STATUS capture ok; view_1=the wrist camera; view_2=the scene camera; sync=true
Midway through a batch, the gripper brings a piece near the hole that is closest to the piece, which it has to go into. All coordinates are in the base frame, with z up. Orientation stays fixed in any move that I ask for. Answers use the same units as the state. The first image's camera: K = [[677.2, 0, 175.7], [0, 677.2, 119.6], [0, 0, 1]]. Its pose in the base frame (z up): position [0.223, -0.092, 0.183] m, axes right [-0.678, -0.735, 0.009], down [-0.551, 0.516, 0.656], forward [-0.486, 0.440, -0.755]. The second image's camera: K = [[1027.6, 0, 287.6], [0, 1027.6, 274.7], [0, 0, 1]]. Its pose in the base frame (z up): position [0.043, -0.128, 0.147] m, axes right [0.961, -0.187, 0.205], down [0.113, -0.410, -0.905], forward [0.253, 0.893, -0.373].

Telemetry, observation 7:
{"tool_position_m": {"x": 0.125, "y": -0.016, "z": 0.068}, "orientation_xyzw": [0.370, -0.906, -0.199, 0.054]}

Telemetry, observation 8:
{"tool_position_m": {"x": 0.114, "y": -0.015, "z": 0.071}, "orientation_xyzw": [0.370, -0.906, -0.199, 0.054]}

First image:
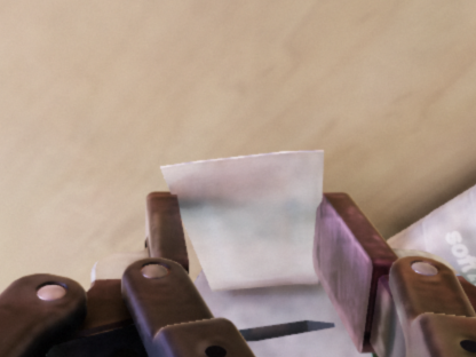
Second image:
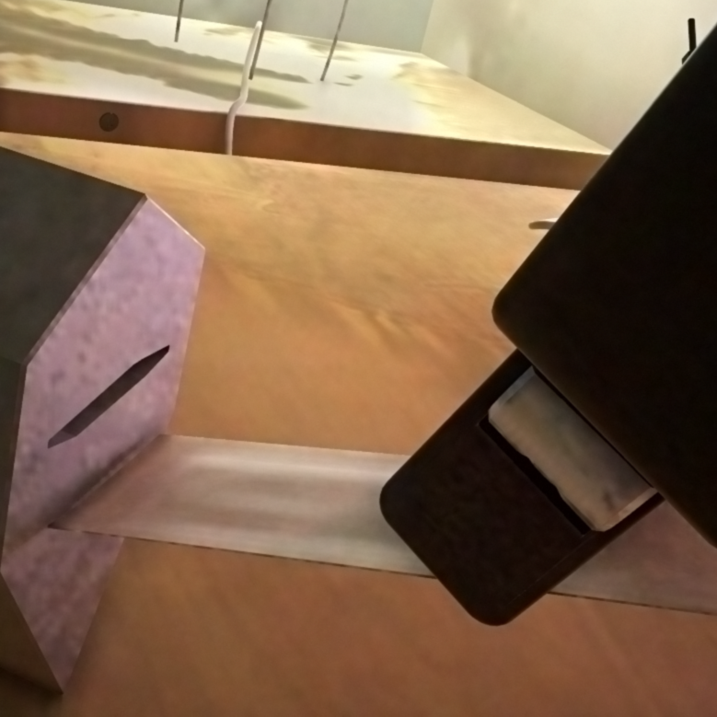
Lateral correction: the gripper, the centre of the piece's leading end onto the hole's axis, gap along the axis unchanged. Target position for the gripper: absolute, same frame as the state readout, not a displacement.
{"x": 0.114, "y": -0.015, "z": 0.087}
